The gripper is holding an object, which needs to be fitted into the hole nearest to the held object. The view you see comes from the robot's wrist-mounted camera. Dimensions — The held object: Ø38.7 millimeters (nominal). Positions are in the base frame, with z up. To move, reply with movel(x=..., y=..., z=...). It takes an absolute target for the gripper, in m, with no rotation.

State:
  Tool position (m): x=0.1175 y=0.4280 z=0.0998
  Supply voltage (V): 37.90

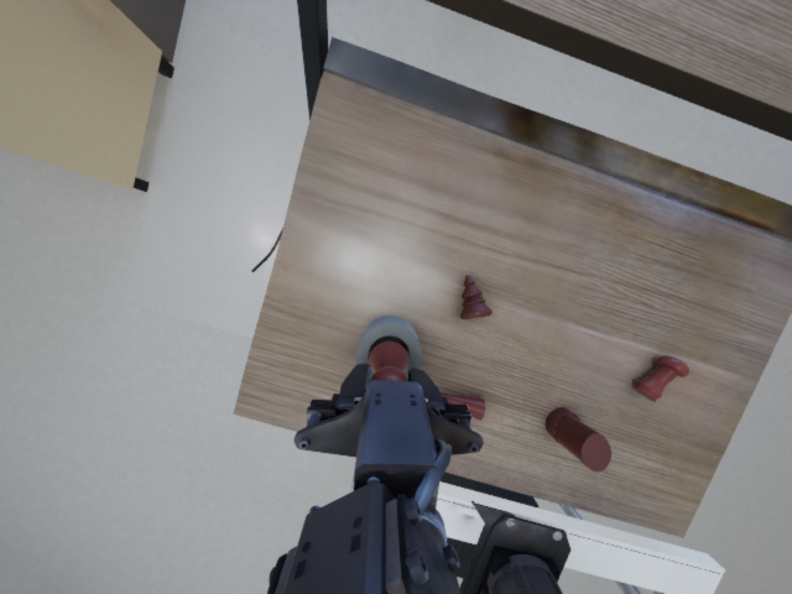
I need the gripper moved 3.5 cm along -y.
movel(x=0.1175, y=0.3930, z=0.0998)
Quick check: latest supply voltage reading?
37.90 V
